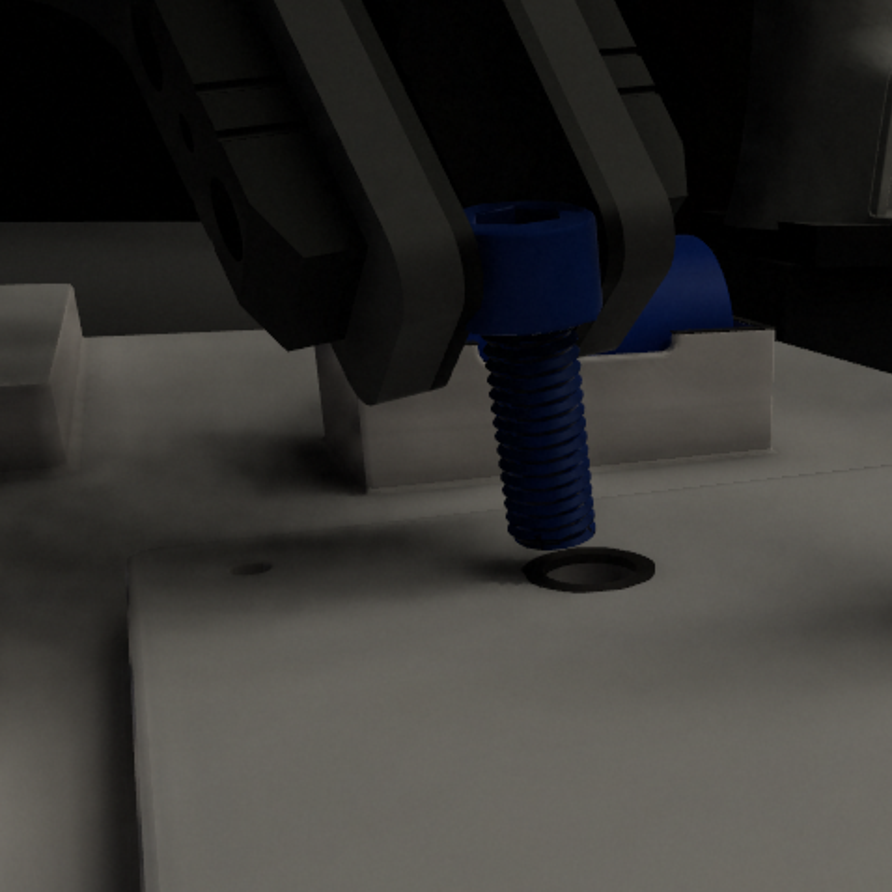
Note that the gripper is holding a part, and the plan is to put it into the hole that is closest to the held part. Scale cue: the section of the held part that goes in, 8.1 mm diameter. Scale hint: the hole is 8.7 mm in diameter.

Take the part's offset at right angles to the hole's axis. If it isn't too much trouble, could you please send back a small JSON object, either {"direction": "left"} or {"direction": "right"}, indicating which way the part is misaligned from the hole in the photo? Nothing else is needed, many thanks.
{"direction": "left"}
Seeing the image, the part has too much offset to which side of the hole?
The left
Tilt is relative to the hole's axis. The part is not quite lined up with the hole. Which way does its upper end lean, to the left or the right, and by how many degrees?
To the left, 3°
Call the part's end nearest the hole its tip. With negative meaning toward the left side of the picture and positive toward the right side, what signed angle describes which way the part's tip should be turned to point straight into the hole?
-3°
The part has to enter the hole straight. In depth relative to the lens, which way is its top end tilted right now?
Toward the lens
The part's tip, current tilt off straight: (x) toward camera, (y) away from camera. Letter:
y
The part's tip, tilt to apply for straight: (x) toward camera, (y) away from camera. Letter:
x
